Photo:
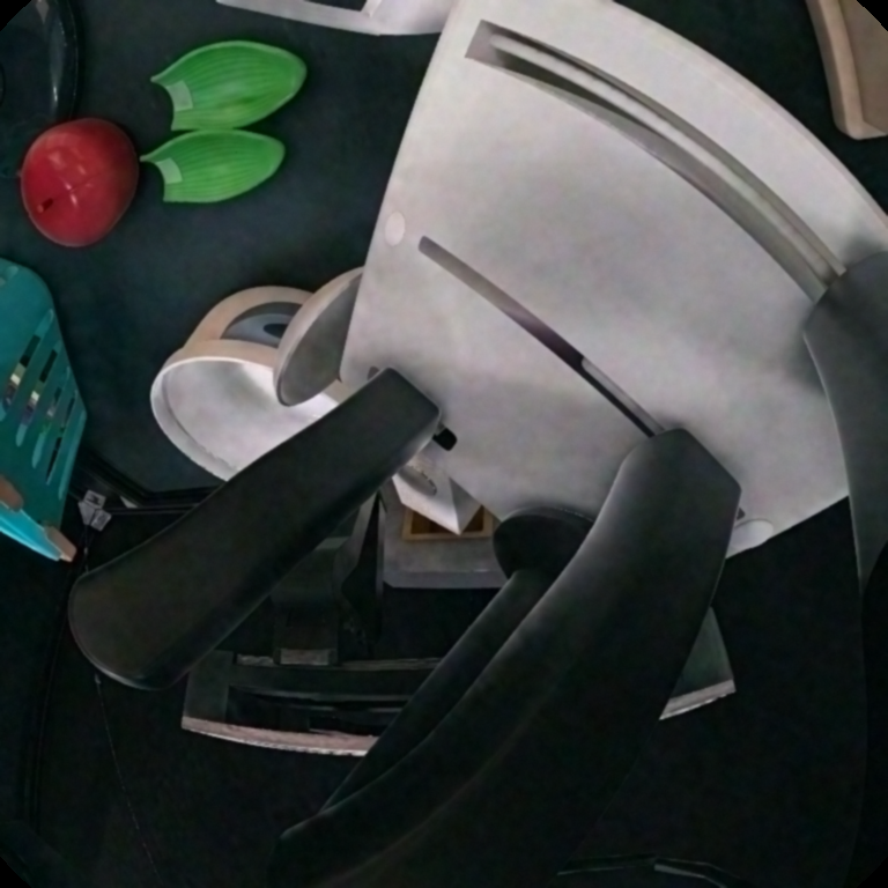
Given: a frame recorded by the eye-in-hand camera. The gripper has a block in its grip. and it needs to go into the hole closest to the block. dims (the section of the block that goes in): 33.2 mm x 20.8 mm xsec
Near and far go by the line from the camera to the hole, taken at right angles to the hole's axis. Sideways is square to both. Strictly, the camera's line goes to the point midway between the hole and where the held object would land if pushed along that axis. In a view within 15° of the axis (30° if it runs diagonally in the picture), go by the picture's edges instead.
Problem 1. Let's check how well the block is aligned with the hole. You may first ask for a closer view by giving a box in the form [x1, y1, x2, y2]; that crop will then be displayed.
[400, 430, 530, 560]
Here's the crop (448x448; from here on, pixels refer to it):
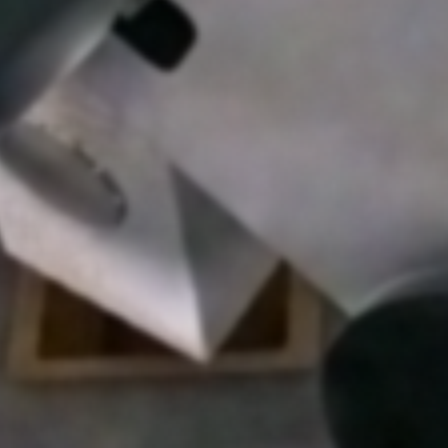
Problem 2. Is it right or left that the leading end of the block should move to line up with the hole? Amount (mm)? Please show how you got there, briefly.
Leading end at [146, 250], hole at [165, 277]
Gap along the axis ≈ 8.5 mm
Pushed straight in, it lands at [166, 277]
Its miss has a component of 1.0 px right
Scale that way ≈ 7.21 px/mm
Offset = 1.0 / 7.21 = 0.1 mm
So: left, 0.1 mm
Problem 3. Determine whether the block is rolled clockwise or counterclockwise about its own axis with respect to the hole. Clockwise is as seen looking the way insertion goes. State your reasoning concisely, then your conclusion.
Across its leading end, its midline runs from [101, 308] to [189, 193]
Matched to the hole, that would run from [137, 318] to [154, 184]
So it's rolled about 28° clockwise
So: clockwise
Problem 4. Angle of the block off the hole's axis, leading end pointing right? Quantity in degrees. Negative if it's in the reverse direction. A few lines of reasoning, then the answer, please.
Leading end at [146, 250]
30 mm back along its center line: [115, 121]
If it were straight, that would be at [62, 136]
The difference has a component of 52.0 px right
At about 8.54 px/mm, that's 52.0 / 8.54 = 6.1 mm
Its rear end leans asin(6.1 / 30) = 12° that way, so its leading end points left
So: -12
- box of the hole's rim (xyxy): [35, 191, 295, 360]
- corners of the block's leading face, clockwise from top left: [91, 143], [292, 246], [207, 367], [3, 252]
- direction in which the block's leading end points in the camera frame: [0.12, 0.62, 0.78]
